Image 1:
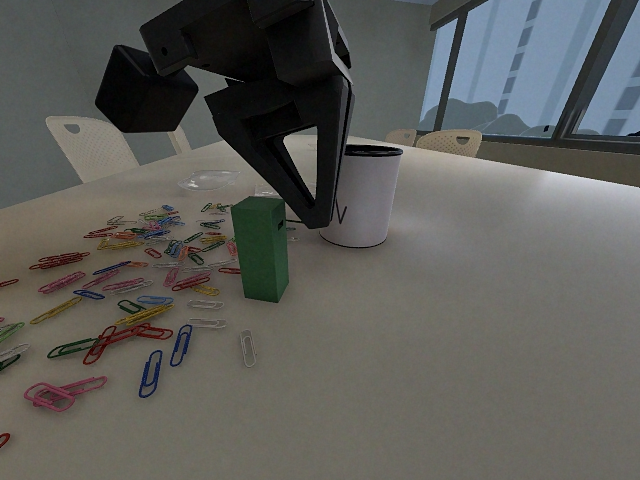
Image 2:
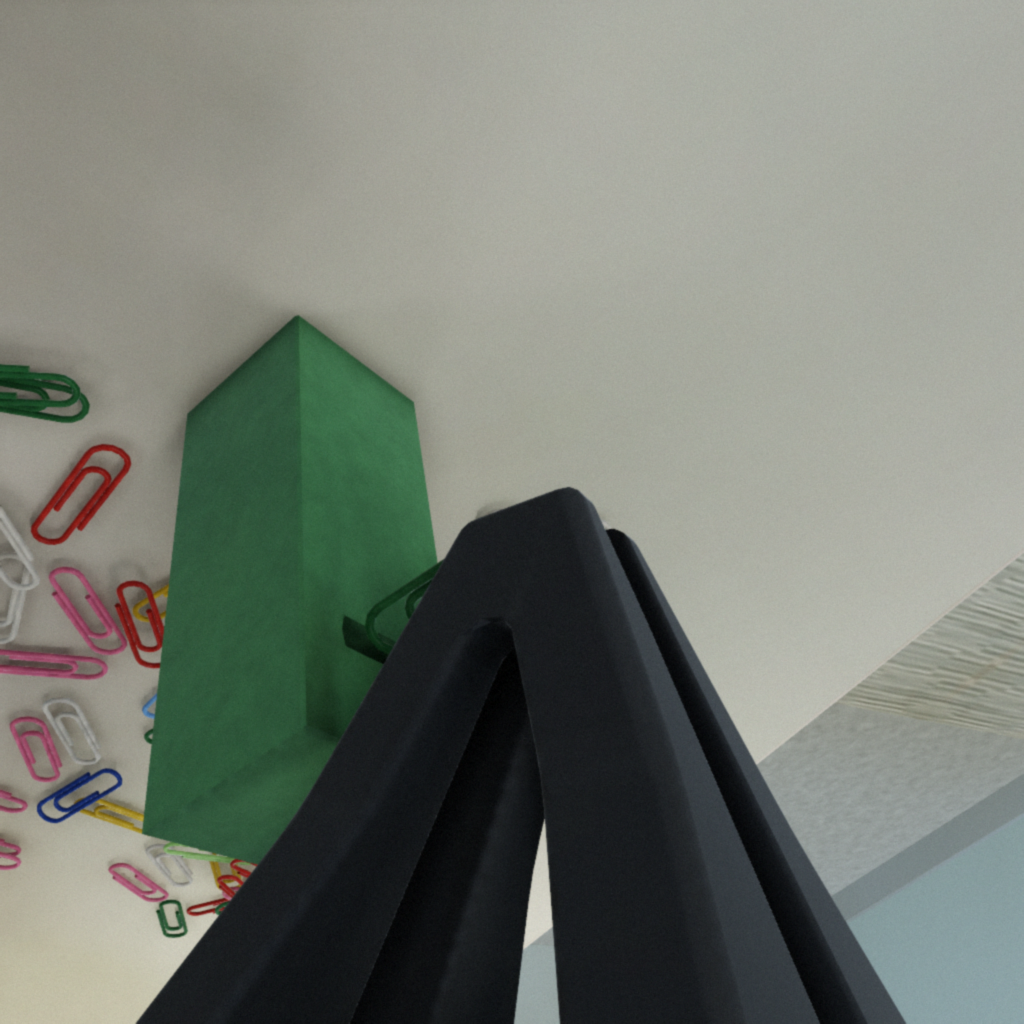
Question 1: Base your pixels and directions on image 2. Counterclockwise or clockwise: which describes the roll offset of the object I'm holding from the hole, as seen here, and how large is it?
Clockwise, 27°.

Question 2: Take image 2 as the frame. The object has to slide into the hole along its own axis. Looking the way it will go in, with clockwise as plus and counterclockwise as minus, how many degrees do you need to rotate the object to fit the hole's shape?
-27°

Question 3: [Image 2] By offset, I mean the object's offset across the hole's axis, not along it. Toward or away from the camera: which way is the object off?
Toward the camera

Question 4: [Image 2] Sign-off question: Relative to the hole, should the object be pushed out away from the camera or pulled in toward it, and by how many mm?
Out away from the camera, 4.0 mm

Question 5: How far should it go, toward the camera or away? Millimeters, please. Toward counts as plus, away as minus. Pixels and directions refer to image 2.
-4.0 mm

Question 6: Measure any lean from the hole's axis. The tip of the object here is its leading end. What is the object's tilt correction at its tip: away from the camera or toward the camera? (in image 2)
The tip needs 2° away from the camera.

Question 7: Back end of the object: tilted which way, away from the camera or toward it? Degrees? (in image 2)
Away from the camera, 2°

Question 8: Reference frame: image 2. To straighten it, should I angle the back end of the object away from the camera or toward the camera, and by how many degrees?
Toward the camera, 2 degrees
